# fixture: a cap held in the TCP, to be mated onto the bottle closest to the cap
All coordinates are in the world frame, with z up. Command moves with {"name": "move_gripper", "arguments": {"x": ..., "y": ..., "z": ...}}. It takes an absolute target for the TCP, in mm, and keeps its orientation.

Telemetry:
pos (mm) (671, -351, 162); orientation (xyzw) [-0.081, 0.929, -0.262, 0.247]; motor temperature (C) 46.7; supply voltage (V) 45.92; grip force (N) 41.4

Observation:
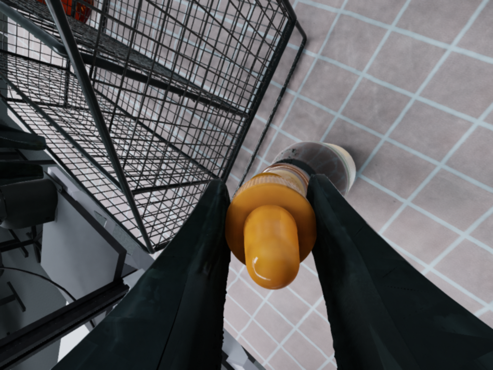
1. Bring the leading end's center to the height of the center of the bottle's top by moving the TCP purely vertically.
{"name": "move_gripper", "arguments": {"x": 671, "y": -351, "z": 153}}
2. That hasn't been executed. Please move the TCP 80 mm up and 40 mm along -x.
{"name": "move_gripper", "arguments": {"x": 631, "y": -351, "z": 242}}
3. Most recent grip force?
41.4 N
